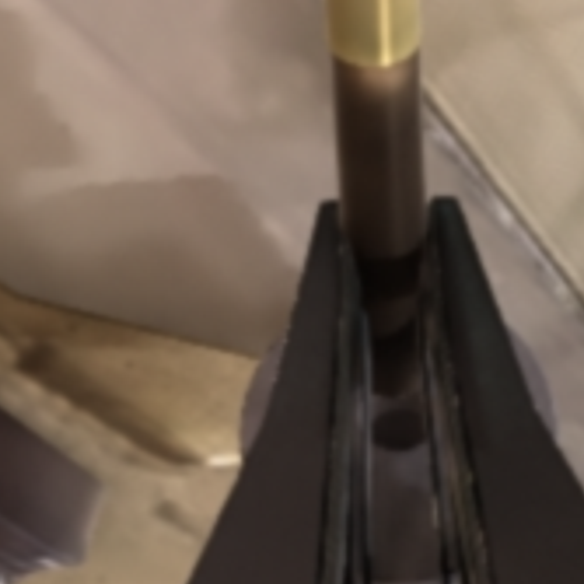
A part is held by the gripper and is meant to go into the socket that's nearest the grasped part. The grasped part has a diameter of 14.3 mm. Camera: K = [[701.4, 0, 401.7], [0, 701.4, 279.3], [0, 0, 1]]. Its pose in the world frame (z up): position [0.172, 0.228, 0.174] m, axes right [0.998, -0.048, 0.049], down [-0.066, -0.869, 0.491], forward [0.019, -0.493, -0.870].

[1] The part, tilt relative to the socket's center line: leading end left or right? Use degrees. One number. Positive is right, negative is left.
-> 0

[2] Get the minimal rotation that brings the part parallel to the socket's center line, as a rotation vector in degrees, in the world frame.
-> [-1, 0, 0]

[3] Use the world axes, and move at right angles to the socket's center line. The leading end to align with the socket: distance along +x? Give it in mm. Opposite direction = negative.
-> 0.6

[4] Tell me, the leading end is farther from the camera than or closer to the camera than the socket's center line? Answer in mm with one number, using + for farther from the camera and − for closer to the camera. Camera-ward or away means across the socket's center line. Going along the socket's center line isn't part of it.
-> 5.4

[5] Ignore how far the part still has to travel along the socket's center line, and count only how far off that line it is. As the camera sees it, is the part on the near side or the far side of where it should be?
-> the far side

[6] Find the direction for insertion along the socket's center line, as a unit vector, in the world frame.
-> [0.00, -0.91, -0.42]

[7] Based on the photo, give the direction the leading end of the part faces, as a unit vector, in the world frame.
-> [-0.01, -0.90, -0.43]

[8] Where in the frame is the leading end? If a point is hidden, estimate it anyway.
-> (392, 366)

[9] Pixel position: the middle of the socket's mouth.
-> (398, 413)

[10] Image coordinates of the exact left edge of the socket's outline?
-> (357, 416)

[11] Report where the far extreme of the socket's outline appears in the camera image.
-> (395, 377)

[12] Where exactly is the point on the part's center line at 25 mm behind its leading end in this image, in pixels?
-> (387, 290)

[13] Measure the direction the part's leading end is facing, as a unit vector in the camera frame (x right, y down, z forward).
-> [0.02, 0.58, 0.82]

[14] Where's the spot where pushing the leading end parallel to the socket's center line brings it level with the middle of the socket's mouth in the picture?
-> (393, 388)

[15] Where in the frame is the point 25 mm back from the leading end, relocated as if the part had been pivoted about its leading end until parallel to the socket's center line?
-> (386, 289)
